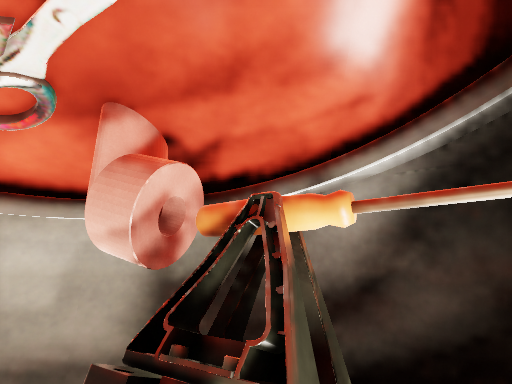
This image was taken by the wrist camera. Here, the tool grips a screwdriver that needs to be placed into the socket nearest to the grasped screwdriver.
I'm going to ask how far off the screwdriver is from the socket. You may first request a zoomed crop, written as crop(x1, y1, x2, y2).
crop(120, 170, 240, 290)
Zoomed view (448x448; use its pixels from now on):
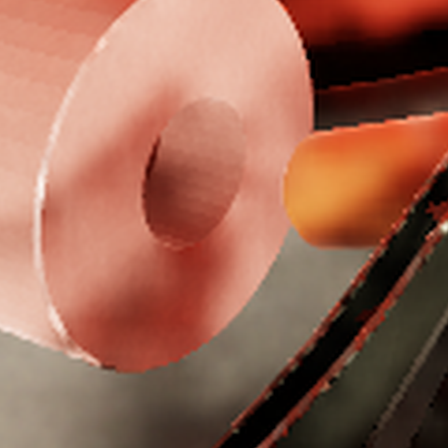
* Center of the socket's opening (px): [197, 172]
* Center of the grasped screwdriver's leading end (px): [301, 193]
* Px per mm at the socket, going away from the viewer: 4.5
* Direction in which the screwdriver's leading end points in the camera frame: [-0.86, 0.13, 0.49]
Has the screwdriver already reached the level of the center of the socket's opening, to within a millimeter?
No
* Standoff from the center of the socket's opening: 12.9 mm
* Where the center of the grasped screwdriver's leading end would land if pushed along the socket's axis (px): [226, 171]
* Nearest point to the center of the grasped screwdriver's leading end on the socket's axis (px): [274, 195]
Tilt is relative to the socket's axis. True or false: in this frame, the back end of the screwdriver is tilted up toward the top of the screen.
True
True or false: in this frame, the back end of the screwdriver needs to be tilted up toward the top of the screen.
False
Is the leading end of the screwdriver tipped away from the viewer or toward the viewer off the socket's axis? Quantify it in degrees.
11° away
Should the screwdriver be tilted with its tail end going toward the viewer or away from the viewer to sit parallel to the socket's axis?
Away
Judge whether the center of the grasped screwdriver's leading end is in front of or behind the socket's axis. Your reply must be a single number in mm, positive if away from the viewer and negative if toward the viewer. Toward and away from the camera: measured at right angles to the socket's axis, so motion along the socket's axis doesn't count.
6.5
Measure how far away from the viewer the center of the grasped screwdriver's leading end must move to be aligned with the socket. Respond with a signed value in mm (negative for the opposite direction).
-6.5
